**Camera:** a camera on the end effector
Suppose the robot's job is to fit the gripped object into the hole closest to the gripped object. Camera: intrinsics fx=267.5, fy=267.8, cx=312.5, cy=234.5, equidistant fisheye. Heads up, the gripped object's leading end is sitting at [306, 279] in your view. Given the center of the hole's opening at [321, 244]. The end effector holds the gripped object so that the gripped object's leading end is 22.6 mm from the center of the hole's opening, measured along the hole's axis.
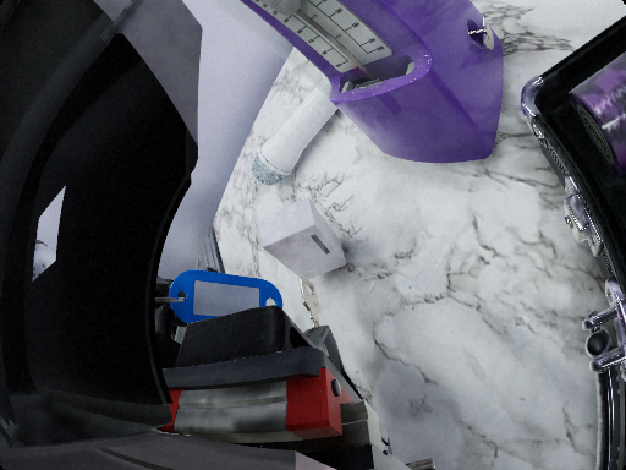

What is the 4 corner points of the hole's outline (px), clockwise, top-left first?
[310, 236], [315, 234], [330, 252], [326, 254]
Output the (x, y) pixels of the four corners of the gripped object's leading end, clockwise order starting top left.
[298, 275], [301, 274], [314, 284], [311, 285]
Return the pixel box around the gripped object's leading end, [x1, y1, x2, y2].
[298, 274, 314, 285]
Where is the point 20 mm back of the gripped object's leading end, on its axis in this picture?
[313, 310]
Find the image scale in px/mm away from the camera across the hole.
0.8
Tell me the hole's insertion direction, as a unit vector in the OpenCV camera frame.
[-0.18, -0.78, 0.59]
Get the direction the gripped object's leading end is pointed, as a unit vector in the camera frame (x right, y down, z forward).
[-0.20, -0.82, 0.53]
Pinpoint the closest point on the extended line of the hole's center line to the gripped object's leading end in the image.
[328, 274]
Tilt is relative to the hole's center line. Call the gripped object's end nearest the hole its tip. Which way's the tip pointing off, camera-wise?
Toward the camera.
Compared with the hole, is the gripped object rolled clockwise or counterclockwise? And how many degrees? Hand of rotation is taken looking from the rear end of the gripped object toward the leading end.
3 degrees clockwise
